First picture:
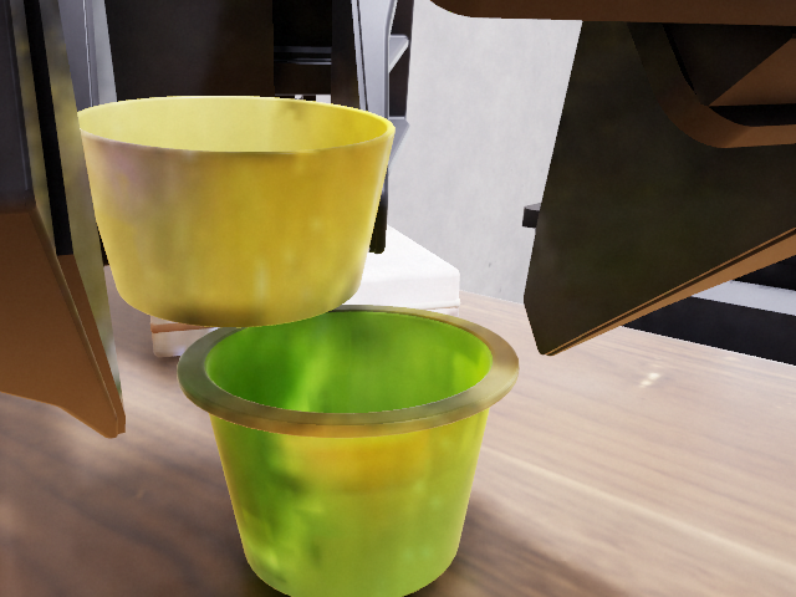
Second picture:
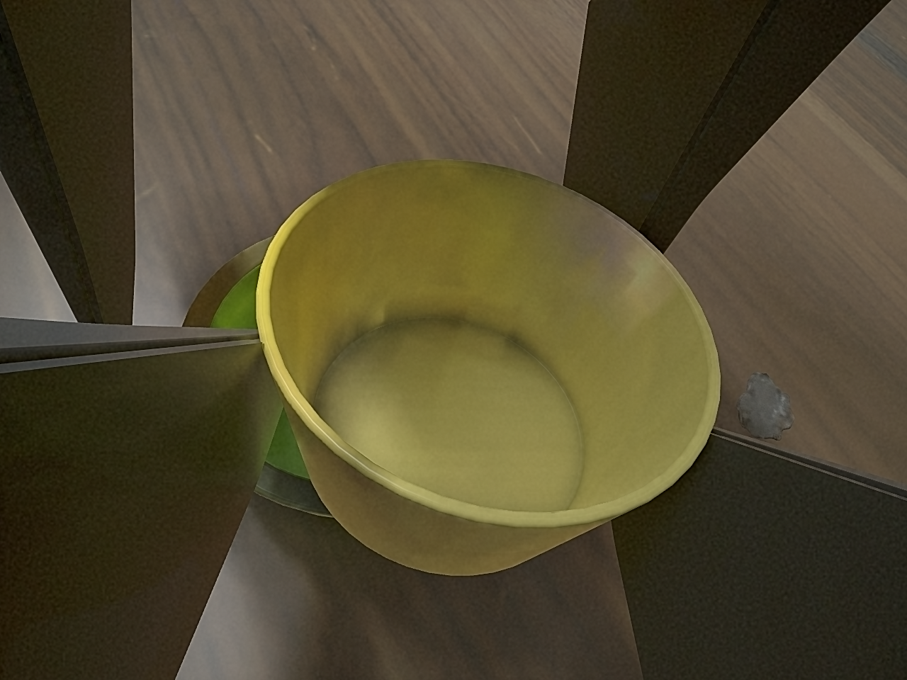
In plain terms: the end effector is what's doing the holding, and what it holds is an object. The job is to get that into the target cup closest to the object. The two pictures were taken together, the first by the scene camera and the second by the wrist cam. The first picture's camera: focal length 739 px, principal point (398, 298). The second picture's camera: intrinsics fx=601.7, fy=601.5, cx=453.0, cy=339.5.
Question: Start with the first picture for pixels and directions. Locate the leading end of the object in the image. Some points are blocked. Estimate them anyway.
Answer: (242, 277)
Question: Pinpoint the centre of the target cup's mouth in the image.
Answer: (350, 351)
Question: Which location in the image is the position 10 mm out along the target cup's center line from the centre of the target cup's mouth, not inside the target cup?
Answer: (349, 294)
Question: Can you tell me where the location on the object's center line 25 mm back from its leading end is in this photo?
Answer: (238, 137)
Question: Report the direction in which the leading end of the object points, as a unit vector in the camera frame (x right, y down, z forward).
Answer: [-0.06, 0.92, 0.39]
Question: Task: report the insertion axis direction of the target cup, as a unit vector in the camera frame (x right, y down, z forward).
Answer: [-0.01, 0.96, 0.28]
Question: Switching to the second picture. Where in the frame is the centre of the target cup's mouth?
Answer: (354, 348)
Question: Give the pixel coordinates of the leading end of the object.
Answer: (450, 428)
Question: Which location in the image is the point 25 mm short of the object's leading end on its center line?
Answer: (493, 317)
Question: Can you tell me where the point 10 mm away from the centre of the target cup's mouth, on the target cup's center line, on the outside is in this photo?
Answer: (358, 316)
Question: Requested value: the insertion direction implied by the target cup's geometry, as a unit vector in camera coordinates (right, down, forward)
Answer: [-0.21, 0.51, 0.83]
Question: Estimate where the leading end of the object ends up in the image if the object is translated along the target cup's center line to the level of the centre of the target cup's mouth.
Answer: (437, 452)
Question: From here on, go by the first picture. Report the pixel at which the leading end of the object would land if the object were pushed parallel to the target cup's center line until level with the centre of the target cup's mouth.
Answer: (245, 329)
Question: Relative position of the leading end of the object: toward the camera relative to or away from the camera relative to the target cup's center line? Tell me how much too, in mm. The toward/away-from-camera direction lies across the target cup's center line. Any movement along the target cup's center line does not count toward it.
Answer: Away, 14 mm
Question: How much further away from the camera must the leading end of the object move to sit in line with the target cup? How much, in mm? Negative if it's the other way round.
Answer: -14
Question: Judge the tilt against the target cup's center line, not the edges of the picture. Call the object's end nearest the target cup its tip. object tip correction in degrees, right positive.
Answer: 2
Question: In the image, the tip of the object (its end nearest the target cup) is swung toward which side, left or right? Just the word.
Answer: left
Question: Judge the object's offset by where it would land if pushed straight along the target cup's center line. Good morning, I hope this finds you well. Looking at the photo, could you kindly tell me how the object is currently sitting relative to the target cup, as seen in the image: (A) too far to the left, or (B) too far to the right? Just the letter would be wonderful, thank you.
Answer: A
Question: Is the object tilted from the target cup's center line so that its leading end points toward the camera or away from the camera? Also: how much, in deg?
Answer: Away, 7 deg
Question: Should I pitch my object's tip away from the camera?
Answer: No.
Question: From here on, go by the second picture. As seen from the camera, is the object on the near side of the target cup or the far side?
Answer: near
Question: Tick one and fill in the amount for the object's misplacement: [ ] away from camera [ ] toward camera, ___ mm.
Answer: Toward camera, 14 mm
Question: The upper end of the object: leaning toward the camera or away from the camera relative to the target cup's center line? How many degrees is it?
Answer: Away, 7 deg
